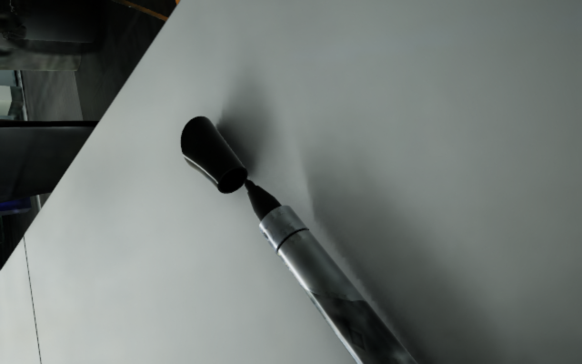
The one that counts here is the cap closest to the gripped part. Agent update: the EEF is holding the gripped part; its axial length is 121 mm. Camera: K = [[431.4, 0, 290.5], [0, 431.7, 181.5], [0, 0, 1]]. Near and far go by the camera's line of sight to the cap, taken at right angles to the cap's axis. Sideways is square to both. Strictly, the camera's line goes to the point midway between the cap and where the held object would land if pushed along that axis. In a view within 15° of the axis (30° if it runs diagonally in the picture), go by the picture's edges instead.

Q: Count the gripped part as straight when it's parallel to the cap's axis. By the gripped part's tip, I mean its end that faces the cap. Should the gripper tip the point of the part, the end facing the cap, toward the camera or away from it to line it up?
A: Away from it
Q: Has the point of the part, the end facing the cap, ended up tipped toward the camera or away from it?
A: Toward the camera
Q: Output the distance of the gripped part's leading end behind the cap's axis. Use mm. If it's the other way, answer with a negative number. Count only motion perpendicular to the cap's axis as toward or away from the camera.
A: -9.2
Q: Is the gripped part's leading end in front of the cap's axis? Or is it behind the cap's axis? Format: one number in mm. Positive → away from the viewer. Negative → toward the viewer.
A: -9.2
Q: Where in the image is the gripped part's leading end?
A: [245, 180]
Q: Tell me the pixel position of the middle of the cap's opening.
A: [232, 180]
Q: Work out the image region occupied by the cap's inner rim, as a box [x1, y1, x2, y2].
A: [219, 168, 245, 191]
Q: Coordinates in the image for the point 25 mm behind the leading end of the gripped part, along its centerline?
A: [277, 221]
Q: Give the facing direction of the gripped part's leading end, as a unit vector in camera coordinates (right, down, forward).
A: [-0.56, -0.66, 0.51]
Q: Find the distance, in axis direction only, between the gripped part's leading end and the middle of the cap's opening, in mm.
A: 11.4
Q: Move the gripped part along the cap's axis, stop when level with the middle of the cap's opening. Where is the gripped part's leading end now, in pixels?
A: [232, 164]
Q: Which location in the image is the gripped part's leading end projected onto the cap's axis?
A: [245, 196]
